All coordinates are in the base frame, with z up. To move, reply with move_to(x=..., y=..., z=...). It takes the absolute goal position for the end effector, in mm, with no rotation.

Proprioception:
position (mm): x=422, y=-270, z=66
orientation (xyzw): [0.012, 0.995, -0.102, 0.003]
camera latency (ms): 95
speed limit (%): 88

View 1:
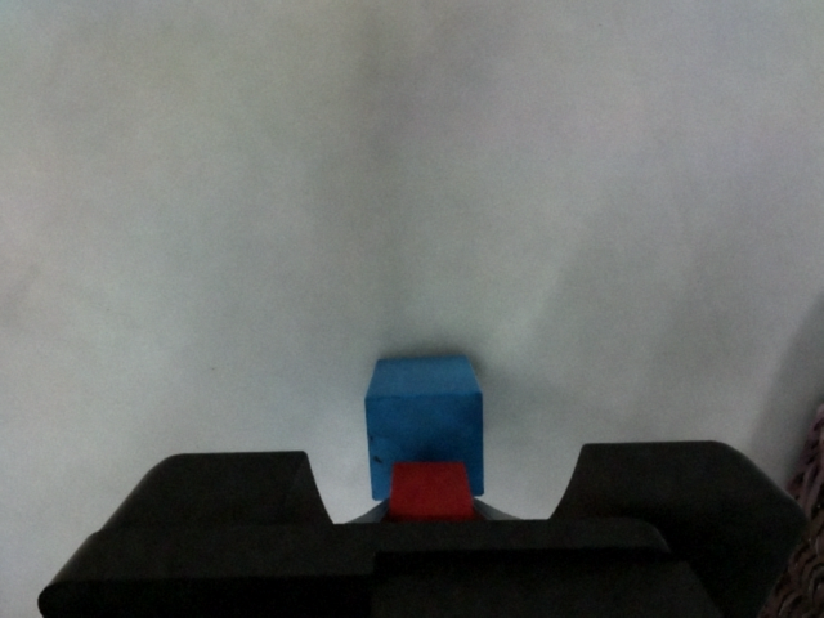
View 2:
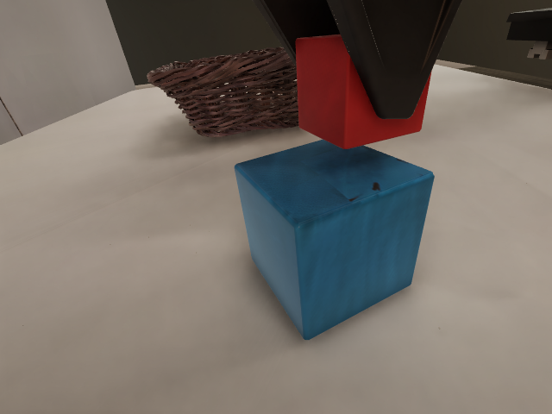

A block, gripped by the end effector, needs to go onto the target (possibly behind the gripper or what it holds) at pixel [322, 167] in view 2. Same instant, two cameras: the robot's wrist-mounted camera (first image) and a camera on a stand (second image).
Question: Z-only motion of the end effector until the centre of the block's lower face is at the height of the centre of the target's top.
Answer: move_to(x=422, y=-270, z=56)
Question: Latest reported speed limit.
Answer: 88%
